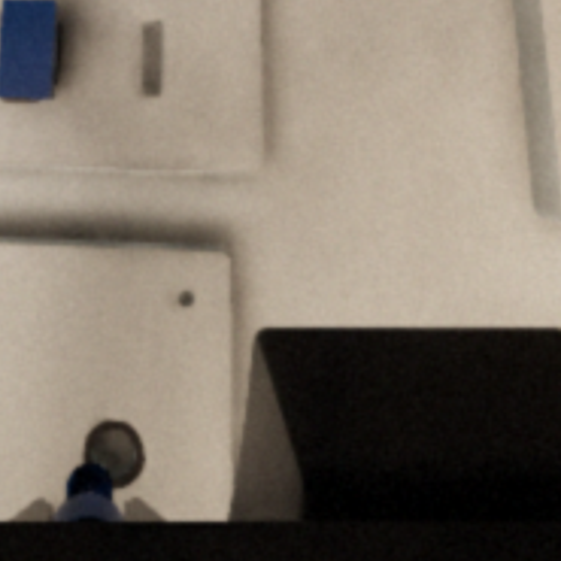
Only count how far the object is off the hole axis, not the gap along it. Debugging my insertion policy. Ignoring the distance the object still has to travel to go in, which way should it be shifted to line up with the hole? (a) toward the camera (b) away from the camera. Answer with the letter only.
b
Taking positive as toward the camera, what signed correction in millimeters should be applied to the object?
-5.8 mm
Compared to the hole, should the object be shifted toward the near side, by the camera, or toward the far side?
Toward the far side, 5.8 mm.
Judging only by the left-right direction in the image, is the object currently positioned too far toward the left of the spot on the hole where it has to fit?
Yes
